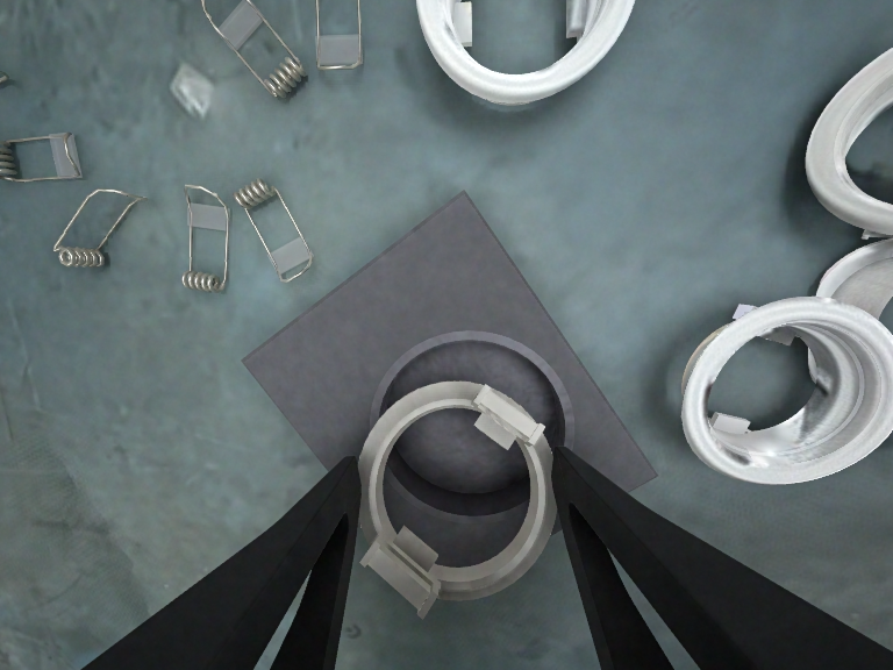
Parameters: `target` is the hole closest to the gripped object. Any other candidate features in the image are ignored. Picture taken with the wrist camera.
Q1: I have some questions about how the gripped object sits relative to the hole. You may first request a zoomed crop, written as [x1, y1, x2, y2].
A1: [280, 260, 670, 650]
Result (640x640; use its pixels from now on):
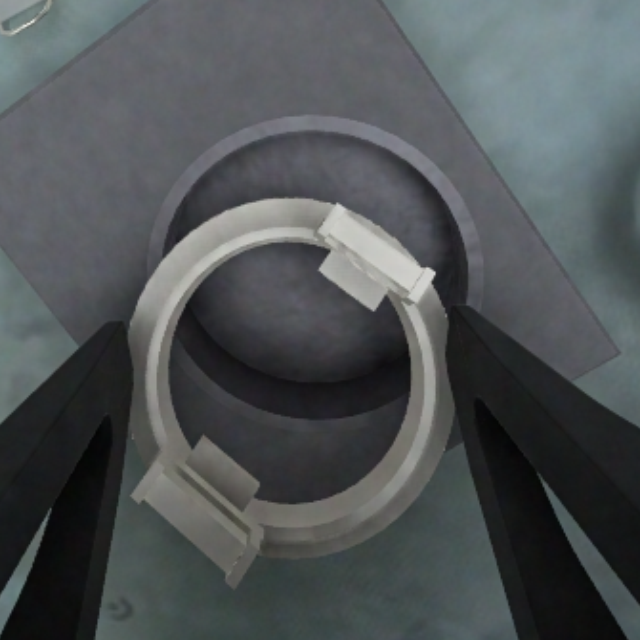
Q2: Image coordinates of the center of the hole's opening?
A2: (311, 281)
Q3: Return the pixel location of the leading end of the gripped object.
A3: (289, 362)
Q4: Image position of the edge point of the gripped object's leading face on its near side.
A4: (296, 198)
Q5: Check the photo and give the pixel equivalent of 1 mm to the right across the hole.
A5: 4.8
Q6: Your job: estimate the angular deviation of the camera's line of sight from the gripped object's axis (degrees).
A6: 4.8
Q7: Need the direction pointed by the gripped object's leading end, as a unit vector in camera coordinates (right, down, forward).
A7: [0.02, 0.30, 0.95]
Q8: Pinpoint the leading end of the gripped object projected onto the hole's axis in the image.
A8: (311, 315)
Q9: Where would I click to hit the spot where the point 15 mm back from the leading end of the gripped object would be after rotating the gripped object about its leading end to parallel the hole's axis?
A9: (285, 414)
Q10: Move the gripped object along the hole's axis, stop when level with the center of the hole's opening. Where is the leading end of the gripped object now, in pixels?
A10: (292, 323)
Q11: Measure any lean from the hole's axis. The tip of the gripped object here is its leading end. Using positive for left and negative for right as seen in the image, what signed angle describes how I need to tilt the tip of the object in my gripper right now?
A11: -1.5°
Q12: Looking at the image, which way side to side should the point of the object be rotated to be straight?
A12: Right
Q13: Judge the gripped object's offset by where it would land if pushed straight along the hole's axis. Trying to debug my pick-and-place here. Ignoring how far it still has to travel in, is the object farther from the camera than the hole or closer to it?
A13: Farther
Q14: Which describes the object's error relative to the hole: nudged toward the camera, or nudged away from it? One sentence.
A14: It's nudged away from the camera.
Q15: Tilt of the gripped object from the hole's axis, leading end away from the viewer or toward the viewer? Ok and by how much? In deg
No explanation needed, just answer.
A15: 26.9° away
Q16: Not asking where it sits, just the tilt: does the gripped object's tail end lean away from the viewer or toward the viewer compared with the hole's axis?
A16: toward
